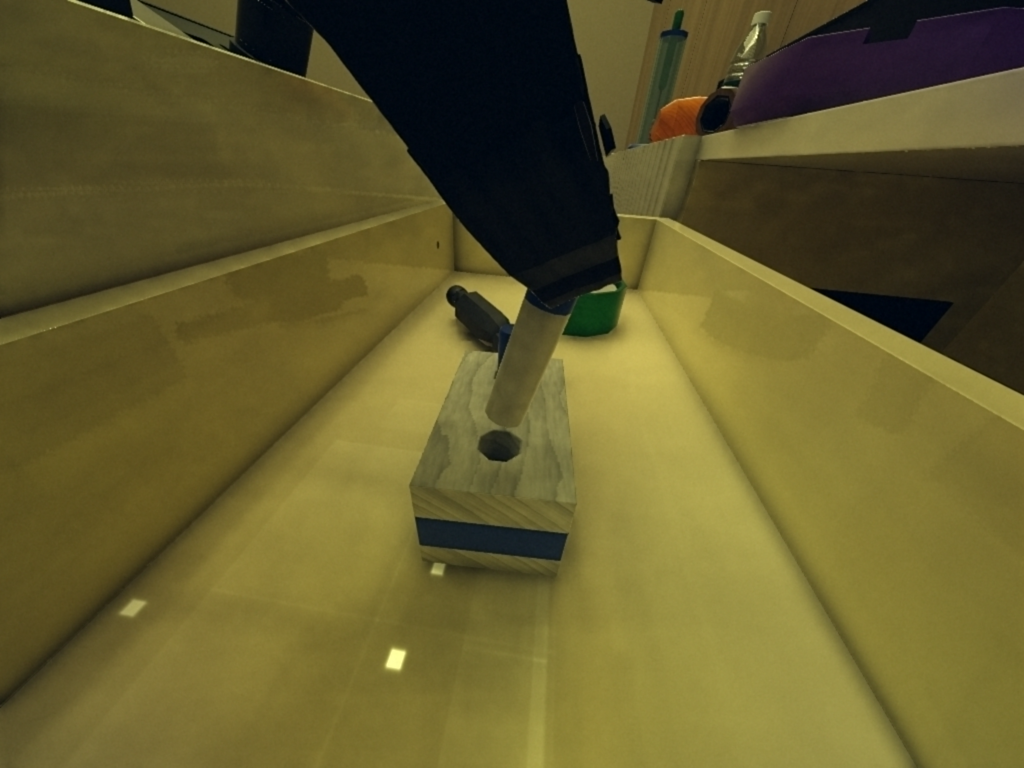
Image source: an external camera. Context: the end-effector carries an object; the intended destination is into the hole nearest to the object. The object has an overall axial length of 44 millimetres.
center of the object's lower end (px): (503, 414)
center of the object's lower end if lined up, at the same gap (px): (502, 407)
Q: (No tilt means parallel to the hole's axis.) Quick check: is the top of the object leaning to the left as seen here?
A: No.
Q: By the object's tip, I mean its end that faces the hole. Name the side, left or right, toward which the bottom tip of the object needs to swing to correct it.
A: right
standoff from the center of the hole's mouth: 12 mm
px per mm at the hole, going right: 4.0
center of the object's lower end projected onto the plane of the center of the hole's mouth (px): (501, 452)
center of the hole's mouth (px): (499, 444)
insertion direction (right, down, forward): [-0.06, 0.83, 0.56]
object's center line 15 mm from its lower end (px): (525, 359)
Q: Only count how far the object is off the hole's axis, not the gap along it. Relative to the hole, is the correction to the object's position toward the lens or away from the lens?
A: Away from the lens
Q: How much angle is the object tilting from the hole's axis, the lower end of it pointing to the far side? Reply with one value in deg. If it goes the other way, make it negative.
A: 0
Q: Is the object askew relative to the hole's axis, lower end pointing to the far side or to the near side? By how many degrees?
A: 0 degrees
